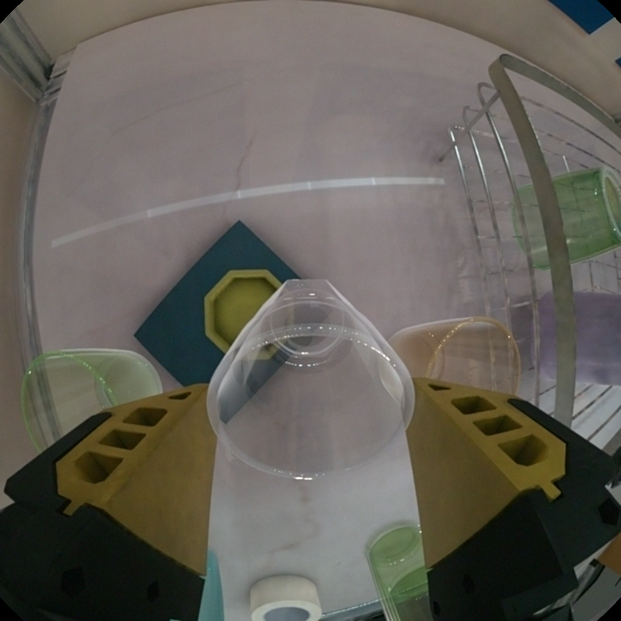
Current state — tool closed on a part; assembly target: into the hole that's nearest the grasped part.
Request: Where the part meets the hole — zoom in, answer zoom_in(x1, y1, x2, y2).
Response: zoom_in(170, 110, 500, 440)
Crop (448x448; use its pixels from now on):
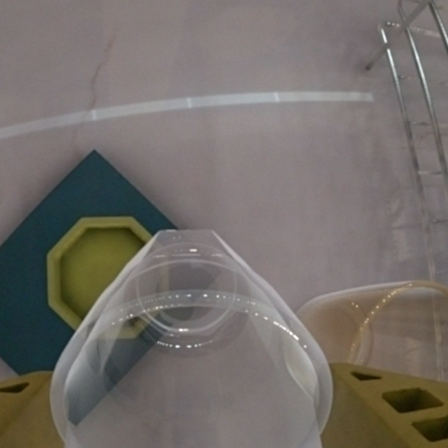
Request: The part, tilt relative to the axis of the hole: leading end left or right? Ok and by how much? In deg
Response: right, 7°
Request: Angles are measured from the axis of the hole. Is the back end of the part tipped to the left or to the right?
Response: left
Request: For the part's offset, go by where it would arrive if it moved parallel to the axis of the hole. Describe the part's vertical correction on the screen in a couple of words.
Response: Move it up
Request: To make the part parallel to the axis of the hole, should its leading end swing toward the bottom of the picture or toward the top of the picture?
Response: down
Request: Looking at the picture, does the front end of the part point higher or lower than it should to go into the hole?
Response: higher
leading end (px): (186,285)
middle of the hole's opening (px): (107,278)
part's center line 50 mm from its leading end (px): (190,364)
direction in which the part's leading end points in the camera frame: [-0.03, -0.39, 0.92]
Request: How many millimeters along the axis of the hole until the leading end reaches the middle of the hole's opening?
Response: Can't tell exactly from nearly end-on: probably 13 to 32 mm. A look from the side would help.
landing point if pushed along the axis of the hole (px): (177,283)
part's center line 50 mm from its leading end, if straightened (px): (215,290)
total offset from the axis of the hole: 31.1 mm
